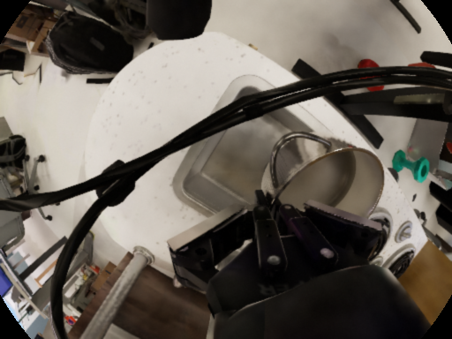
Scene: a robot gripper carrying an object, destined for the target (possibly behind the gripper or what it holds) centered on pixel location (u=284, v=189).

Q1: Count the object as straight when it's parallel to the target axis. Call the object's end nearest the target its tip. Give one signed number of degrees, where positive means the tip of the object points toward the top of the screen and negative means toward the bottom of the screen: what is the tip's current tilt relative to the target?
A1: 13.8
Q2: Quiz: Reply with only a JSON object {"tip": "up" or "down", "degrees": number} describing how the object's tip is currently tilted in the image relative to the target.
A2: {"tip": "up", "degrees": 13.8}
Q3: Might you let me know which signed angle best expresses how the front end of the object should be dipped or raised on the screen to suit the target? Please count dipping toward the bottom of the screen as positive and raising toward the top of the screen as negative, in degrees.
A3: +13.8°
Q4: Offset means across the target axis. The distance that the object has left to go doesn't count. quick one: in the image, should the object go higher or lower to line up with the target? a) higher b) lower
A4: b
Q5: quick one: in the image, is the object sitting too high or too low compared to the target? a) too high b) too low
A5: a
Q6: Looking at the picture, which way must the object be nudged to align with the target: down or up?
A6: Down
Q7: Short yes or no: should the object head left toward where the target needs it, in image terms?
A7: Yes
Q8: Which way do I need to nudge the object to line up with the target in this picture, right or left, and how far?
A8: Left, 23.8 mm
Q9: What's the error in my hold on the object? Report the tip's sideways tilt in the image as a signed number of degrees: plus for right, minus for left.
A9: -6.0°
